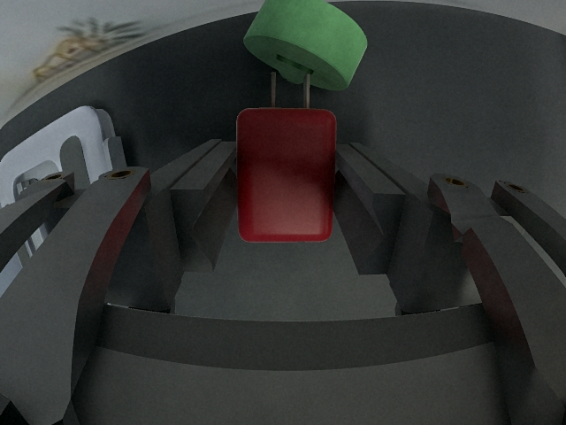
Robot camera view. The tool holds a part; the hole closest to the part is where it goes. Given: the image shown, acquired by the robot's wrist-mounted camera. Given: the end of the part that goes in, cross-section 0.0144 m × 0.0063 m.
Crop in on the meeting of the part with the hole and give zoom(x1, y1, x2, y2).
zoom(170, 10, 370, 210)
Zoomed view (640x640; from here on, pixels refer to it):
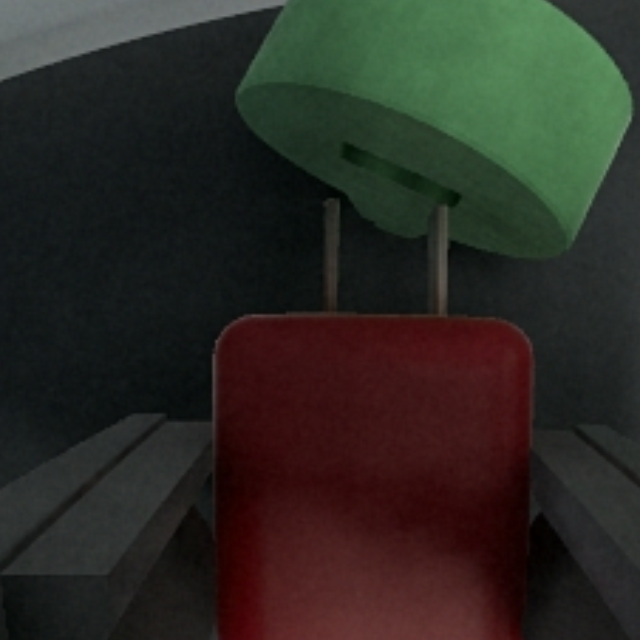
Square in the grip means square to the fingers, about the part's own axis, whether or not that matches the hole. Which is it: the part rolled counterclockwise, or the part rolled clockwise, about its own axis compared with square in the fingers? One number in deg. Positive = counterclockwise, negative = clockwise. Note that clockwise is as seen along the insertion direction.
-3
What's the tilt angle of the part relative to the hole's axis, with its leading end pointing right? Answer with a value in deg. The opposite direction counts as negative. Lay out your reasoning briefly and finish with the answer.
Leading end at (384, 204)
50 mm back along its center line: (381, 617)
If it were straight, that would be at (210, 580)
The difference has a component of 169.7 px right
At about 8.19 px/mm, that's 169.7 / 8.19 = 20.7 mm
Its tail end leans asin(20.7 / 50) = 24° that way, so its leading end points left
=> -24
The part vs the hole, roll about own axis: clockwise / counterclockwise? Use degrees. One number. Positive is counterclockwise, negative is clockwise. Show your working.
Across its leading end, its midline runs from (324, 203) to (444, 206)
Matched to the hole, that would run from (324, 203) to (445, 206)
So it's rolled about 1° clockwise
=> -1
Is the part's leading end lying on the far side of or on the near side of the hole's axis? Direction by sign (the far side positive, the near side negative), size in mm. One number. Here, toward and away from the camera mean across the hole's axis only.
-2.4
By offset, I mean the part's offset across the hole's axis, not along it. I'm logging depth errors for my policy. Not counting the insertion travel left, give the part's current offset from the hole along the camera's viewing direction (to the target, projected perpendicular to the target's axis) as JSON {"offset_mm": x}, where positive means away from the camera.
{"offset_mm": -2.4}
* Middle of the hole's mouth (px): (400, 175)
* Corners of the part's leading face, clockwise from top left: (324, 197), (448, 200), (441, 212), (323, 209)
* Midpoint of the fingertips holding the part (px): (367, 504)
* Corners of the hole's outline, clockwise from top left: (341, 140), (463, 195), (454, 209), (340, 158)
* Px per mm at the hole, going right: 8.2
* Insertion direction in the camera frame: [0.42, -0.88, -0.23]
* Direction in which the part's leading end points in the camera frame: [0.01, -0.97, -0.26]
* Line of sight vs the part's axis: 76°
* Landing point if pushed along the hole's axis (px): (402, 170)
